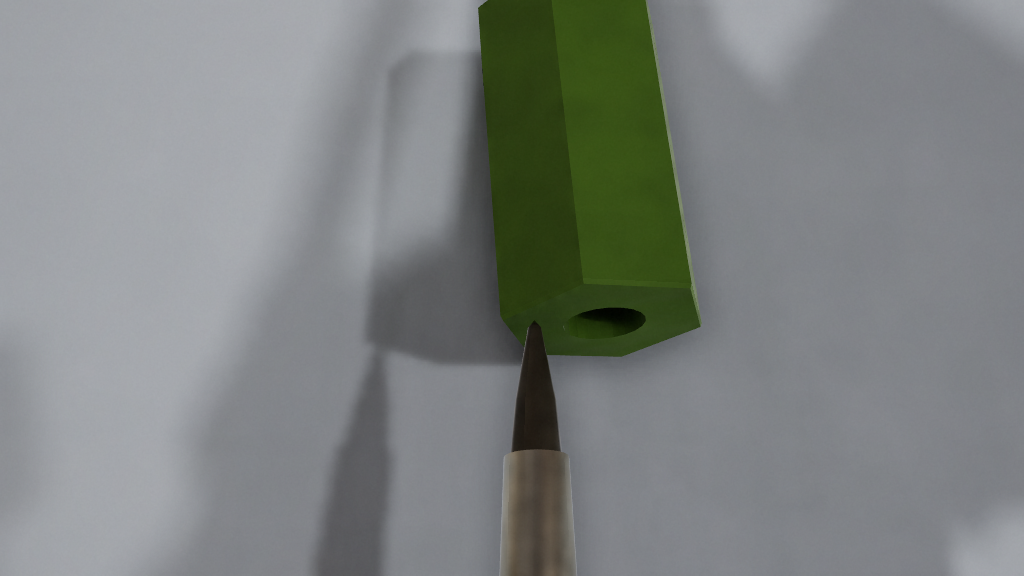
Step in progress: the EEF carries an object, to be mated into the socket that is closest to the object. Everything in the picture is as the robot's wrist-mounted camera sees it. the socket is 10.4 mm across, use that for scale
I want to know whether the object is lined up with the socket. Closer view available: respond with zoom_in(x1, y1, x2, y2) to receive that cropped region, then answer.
zoom_in(340, 210, 680, 550)
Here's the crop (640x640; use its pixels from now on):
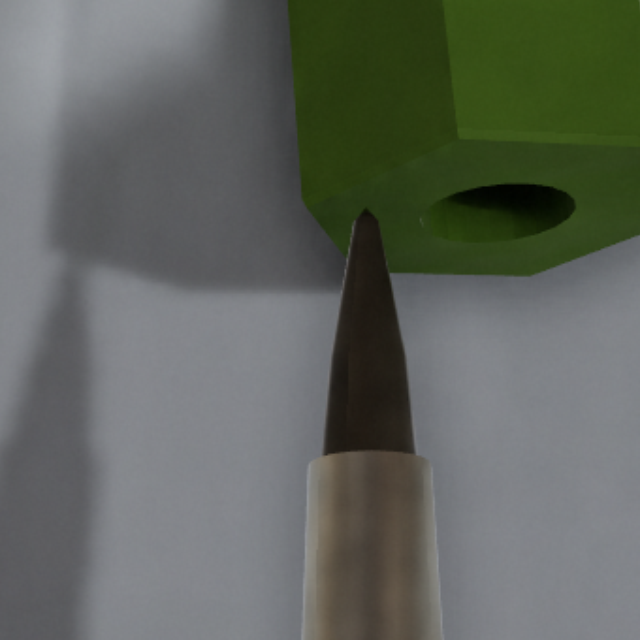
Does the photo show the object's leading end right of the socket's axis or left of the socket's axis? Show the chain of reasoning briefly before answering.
Leading end at (366, 207), socket at (497, 214)
Gap along the axis ≈ 1.2 mm
Pushed straight in, it lands at (364, 190)
Its miss has a component of 130.1 px left
Scale that way ≈ 15.15 px/mm
Offset = 130.1 / 15.15 = 8.6 mm
So: left
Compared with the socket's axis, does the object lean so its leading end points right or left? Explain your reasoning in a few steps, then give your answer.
Leading end at (366, 207)
20 mm back along its center line: (370, 517)
If it were straight, that would be at (393, 516)
The difference has a component of 22.8 px left
At about 16.68 px/mm, that's 22.8 / 16.68 = 1.4 mm
Its tail end leans asin(1.4 / 20) = 4° that way, so its leading end points right
So: right
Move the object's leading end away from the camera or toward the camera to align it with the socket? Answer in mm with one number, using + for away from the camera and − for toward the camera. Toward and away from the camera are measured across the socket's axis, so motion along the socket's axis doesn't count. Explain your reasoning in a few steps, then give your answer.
Leading end at (366, 207), socket at (497, 214)
Gap along the axis ≈ 1.2 mm
Pushed straight in, it lands at (364, 190)
Its miss has a component of 37.4 px toward the camera
Scale that way ≈ 5.67 px/mm
Offset = 37.4 / 5.67 = 6.6 mm
So: +6.6
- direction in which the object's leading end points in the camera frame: [0.00, -0.92, 0.39]
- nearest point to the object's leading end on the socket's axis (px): (499, 230)
